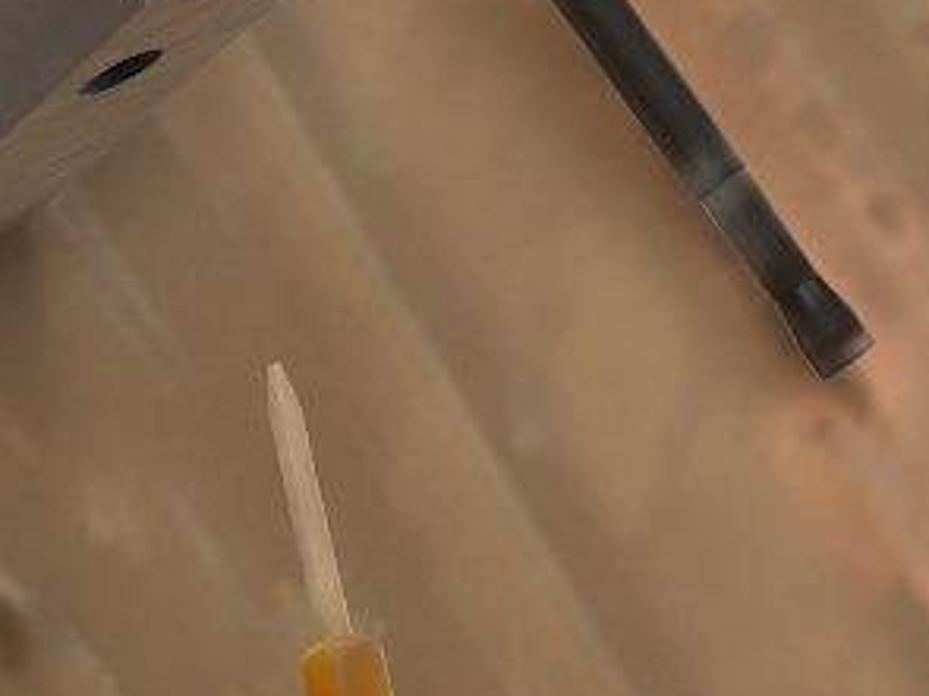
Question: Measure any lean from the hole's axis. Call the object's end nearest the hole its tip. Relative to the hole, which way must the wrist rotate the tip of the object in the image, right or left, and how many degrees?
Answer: Left, 14 degrees
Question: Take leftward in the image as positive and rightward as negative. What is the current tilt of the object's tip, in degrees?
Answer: -14°
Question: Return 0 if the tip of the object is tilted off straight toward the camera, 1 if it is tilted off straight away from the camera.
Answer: 1
